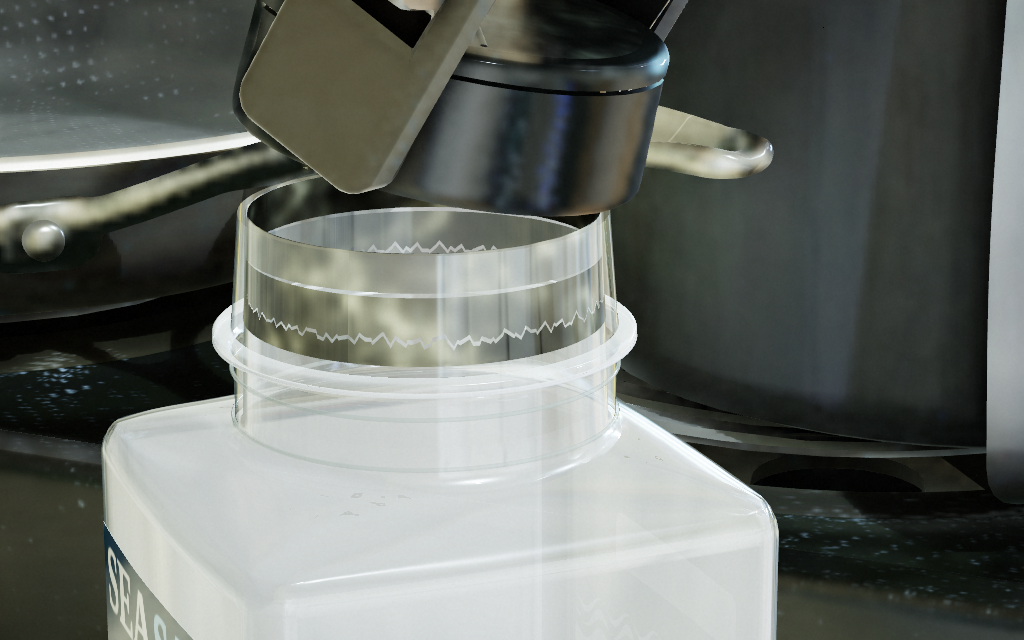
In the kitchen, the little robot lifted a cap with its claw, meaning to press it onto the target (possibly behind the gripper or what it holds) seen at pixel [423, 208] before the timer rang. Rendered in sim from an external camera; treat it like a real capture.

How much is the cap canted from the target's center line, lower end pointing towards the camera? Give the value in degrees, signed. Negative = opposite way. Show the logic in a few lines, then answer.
Lower end at (435, 145)
10 mm back along its center line: (451, 72)
If it were straight, that would be at (435, 70)
The difference has a component of 0.7 px nearer to the camera
At about 1.51 px/mm, that's 0.7 / 1.51 = 0.5 mm
Its tail end leans asin(0.5 / 10) = 3° that way, so its lower end points further from the camera
Answer: -3
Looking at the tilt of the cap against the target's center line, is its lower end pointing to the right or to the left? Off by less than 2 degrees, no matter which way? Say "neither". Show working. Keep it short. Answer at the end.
Lower end at (435, 145)
10 mm back along its center line: (451, 72)
If it were straight, that would be at (435, 70)
The difference has a component of 15.9 px to the right
At about 7.66 px/mm, that's 15.9 / 7.66 = 2.1 mm
Its tail end leans asin(2.1 / 10) = 12° that way, so its lower end points to the left
Answer: Left
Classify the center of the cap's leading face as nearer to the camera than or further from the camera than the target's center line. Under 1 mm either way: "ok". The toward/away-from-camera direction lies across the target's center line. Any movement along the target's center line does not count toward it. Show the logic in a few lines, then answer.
Lower end at (435, 145), target at (423, 208)
Gap along the axis ≈ 6.9 mm
Pushed straight on, it lands at (436, 196)
Its miss has a component of 12.0 px further from the camera
Scale that way ≈ 1.83 px/mm
Offset = 12.0 / 1.83 = 6.6 mm
Answer: Further
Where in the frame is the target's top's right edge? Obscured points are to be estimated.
(612, 207)
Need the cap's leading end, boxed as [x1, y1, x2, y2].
[231, 79, 638, 217]
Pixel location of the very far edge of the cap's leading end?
(437, 93)
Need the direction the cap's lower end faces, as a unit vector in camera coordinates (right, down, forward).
[-0.21, 0.93, 0.31]
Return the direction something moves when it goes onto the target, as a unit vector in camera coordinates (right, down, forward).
[0.00, 0.96, 0.28]
